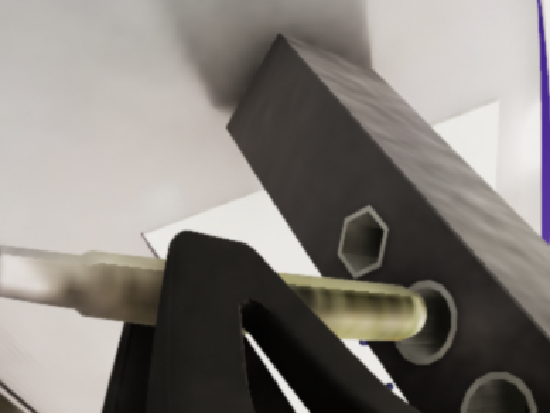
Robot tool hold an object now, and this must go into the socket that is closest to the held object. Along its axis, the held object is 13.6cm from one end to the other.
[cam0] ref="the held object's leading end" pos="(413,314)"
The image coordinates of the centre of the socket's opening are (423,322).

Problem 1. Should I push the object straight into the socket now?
No. Tilt the object's tail end 3° away from the viewer, pivoting on its leading end. Shift the object 1.6 mm toward the bottom of the picture and 2.2 mm away from the viewer. Then push it straight in.

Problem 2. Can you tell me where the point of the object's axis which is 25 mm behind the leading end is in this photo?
(325,308)

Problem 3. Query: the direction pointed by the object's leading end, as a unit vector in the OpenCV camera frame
[0.66, 0.24, 0.71]

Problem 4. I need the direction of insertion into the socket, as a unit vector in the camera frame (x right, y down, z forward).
[0.70, 0.24, 0.67]

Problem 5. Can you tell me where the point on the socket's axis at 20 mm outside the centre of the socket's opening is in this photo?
(354,318)

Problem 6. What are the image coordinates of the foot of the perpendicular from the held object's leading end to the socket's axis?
(405,321)

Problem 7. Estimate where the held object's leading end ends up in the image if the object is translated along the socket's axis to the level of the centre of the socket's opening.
(431,315)

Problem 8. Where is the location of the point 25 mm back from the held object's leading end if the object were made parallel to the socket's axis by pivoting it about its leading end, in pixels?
(320,307)
